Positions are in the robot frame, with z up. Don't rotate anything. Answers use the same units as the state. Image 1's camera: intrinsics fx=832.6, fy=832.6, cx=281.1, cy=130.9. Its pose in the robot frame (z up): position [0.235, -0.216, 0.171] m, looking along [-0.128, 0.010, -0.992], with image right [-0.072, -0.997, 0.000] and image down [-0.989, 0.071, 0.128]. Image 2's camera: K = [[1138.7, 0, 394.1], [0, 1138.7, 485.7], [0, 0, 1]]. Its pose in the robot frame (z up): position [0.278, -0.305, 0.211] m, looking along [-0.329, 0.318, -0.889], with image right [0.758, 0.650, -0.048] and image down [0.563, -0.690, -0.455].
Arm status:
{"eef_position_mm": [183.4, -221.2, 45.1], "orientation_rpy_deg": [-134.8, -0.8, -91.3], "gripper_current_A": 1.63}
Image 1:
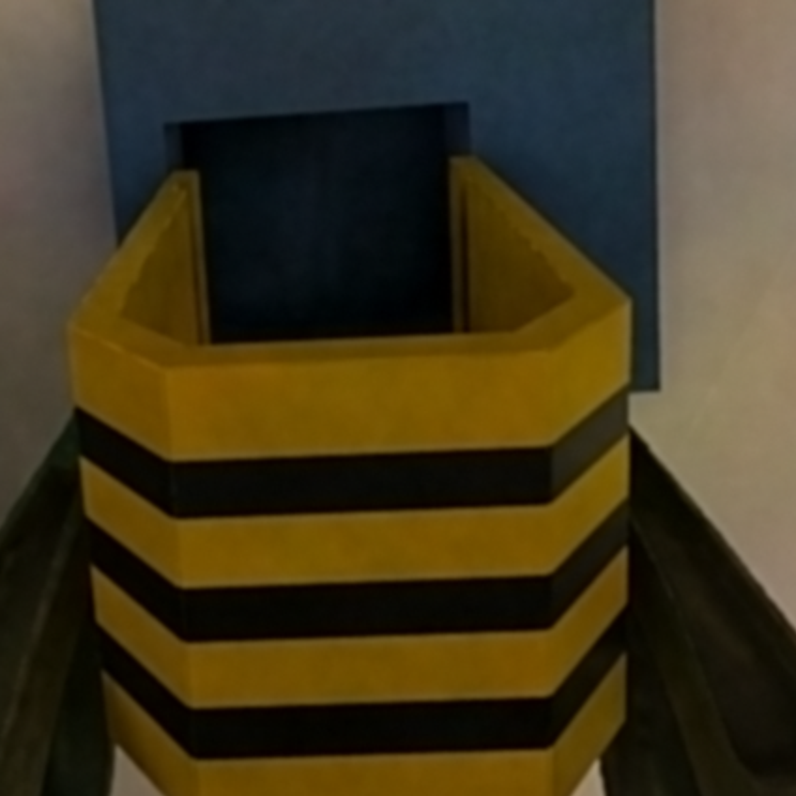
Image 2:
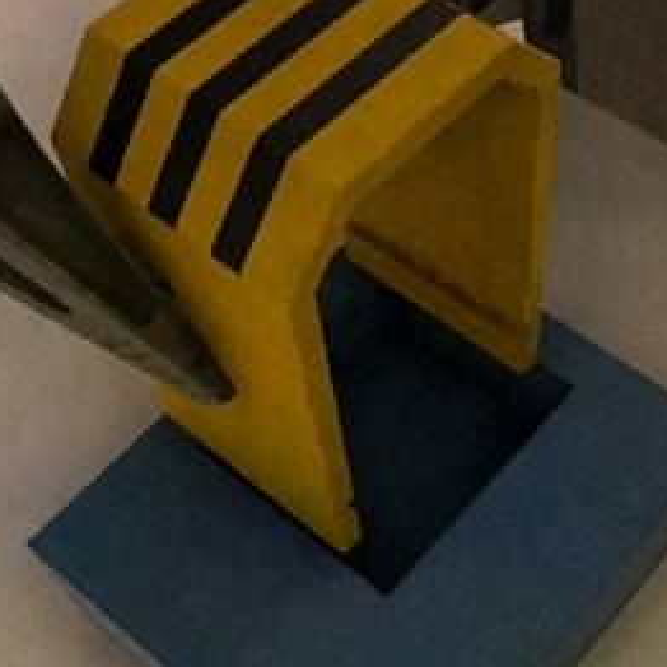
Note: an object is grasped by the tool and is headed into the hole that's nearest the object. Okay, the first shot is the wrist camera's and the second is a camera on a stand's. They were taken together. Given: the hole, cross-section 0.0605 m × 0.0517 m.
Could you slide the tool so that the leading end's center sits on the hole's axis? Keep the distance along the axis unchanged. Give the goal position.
[192.3, -221.0, 45.1]
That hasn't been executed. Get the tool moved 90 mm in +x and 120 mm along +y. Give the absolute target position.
[273.4, -101.2, 45.1]
